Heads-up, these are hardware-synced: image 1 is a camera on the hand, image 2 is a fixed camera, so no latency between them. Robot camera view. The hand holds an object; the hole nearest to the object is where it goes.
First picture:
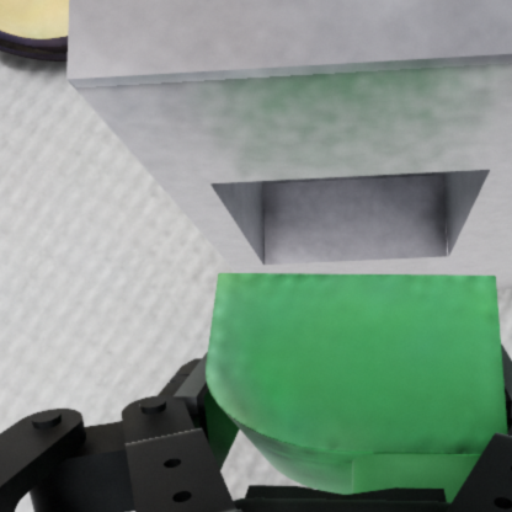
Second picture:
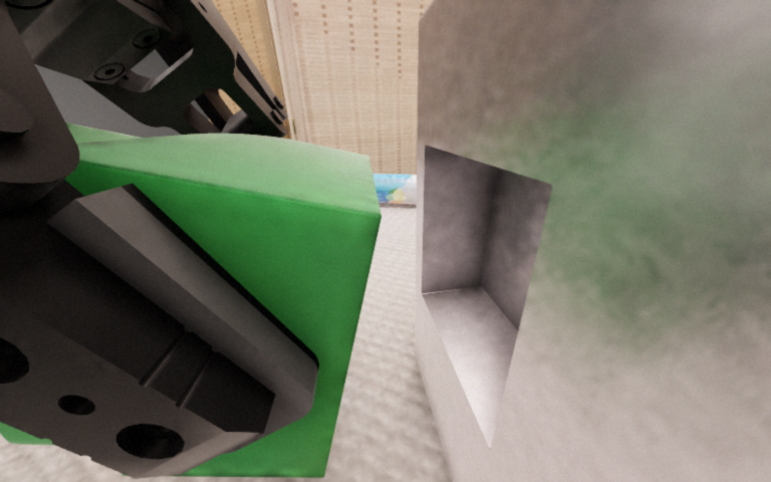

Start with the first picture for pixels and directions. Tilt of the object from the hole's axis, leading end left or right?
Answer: Right
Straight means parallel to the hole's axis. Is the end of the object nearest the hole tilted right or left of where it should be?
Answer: right
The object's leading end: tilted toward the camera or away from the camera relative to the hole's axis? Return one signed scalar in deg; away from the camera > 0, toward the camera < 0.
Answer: 14
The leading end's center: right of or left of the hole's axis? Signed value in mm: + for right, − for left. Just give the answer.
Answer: 0.3
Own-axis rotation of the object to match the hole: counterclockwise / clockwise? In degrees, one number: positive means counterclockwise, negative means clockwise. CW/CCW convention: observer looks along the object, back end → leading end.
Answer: 0
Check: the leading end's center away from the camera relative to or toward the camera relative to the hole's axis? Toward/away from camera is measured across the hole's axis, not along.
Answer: Away
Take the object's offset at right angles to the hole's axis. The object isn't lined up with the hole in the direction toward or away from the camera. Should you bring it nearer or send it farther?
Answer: Nearer
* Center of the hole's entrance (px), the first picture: [353, 227]
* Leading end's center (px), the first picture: [358, 331]
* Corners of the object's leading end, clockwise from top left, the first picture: [217, 272], [496, 274], [455, 372], [266, 369]
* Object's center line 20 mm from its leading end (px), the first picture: [356, 400]
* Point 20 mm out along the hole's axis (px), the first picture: [355, 296]
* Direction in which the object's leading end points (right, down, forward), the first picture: [0.03, -0.93, 0.37]
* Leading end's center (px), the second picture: [351, 283]
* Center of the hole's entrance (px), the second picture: [451, 268]
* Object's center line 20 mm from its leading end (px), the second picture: [278, 273]
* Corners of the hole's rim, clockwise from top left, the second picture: [424, 144], [553, 184], [490, 450], [421, 293]
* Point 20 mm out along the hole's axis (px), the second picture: [384, 276]
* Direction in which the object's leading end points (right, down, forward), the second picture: [0.97, 0.16, 0.16]
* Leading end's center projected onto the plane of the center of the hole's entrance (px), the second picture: [451, 272]
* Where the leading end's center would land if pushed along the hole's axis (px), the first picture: [354, 228]
